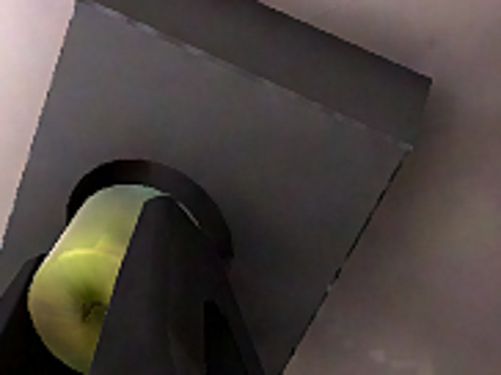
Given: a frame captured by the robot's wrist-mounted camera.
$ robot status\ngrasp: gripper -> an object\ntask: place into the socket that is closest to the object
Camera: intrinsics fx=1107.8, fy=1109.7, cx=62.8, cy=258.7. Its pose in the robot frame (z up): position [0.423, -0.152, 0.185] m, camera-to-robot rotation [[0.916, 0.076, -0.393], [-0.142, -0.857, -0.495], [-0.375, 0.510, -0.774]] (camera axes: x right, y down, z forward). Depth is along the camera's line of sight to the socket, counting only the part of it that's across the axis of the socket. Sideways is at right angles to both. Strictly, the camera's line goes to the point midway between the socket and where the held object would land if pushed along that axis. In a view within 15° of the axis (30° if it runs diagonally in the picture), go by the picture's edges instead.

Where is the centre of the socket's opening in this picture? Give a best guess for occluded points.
[147, 236]
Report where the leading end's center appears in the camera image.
[138, 246]
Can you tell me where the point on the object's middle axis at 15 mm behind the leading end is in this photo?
[109, 295]
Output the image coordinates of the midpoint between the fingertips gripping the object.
[118, 249]
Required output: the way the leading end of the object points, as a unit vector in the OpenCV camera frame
[0.31, -0.44, 0.84]
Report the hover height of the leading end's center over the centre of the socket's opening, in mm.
5.5
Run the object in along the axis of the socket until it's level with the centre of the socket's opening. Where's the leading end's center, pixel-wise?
[150, 228]
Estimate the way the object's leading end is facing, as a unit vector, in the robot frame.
[-0.08, -0.08, -0.99]
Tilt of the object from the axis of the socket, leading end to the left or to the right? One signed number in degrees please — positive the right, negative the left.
-1
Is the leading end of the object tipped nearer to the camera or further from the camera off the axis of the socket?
Further
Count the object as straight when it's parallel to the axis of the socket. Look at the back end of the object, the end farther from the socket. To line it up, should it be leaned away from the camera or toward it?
Away
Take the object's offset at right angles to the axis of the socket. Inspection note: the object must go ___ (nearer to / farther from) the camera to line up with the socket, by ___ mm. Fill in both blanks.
Farther from, 1.6 mm
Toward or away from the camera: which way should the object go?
Away from the camera
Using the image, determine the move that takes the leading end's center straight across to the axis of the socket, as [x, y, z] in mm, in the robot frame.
[-0.6, -1.5, 0.0]
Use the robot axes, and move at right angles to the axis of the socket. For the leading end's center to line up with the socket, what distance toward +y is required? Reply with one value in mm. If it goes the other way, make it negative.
-1.5
